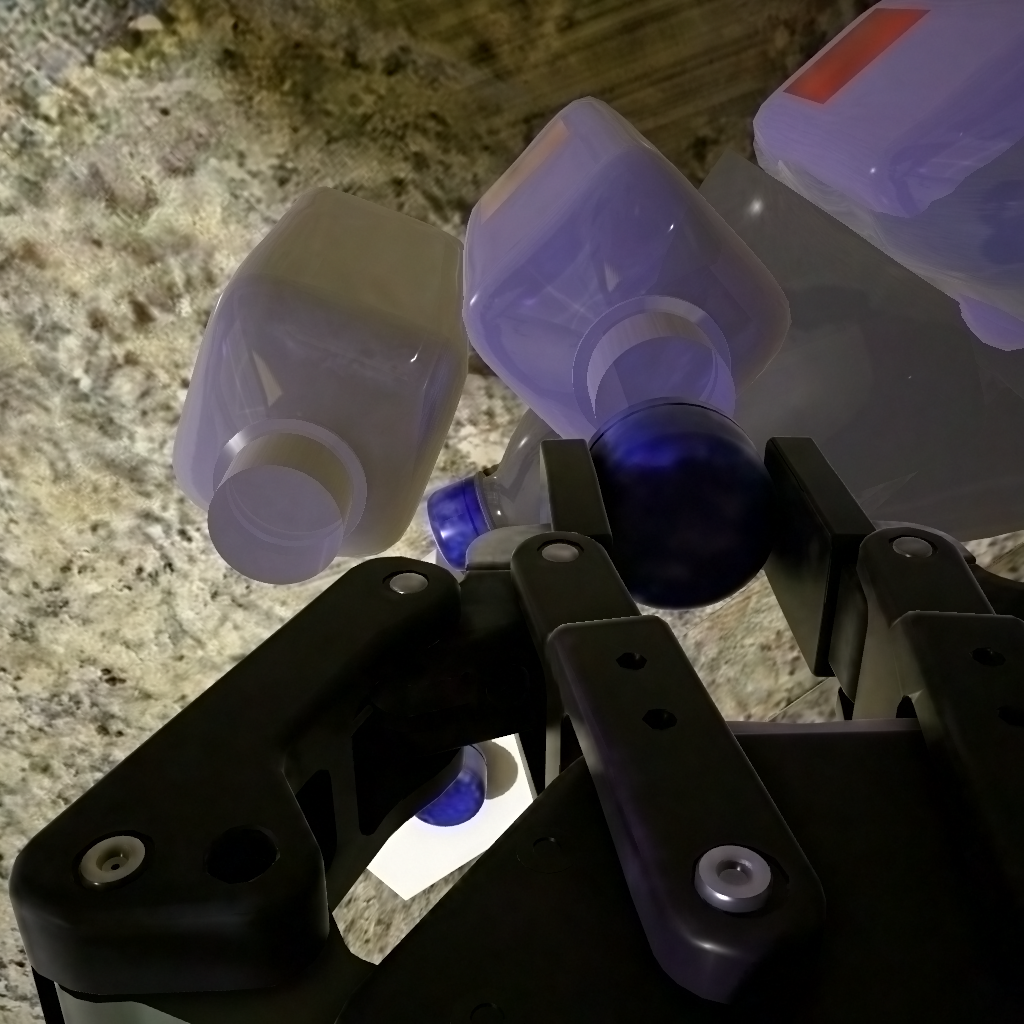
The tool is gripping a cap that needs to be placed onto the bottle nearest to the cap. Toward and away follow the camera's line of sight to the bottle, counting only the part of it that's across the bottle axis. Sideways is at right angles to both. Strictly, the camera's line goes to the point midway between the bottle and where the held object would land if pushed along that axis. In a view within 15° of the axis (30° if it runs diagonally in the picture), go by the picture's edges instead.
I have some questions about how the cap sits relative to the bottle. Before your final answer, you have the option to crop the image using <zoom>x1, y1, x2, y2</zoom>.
<zoom>450, 270, 840, 660</zoom>
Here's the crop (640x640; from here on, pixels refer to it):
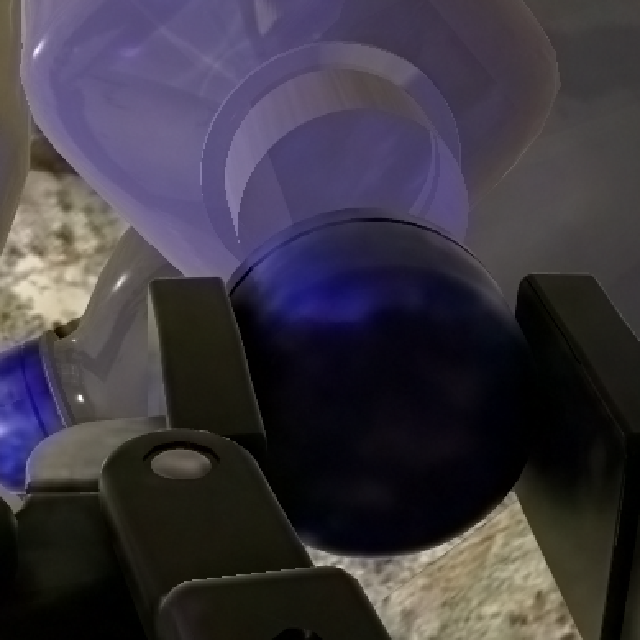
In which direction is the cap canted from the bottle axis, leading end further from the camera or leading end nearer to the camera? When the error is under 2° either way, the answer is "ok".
ok
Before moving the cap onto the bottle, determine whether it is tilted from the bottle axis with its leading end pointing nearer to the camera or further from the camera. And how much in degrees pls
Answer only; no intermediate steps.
1° further
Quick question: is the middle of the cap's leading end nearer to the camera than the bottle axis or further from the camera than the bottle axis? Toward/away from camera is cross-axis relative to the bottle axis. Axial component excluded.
further
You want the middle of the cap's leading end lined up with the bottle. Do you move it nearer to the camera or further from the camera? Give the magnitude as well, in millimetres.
3.8 mm nearer
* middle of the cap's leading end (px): (354, 349)
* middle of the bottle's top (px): (353, 220)
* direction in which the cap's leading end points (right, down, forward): [-0.02, -0.43, 0.90]
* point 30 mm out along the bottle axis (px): (403, 331)
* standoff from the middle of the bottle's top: 22.1 mm
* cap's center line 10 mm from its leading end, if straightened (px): (371, 392)
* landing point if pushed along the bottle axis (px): (323, 267)
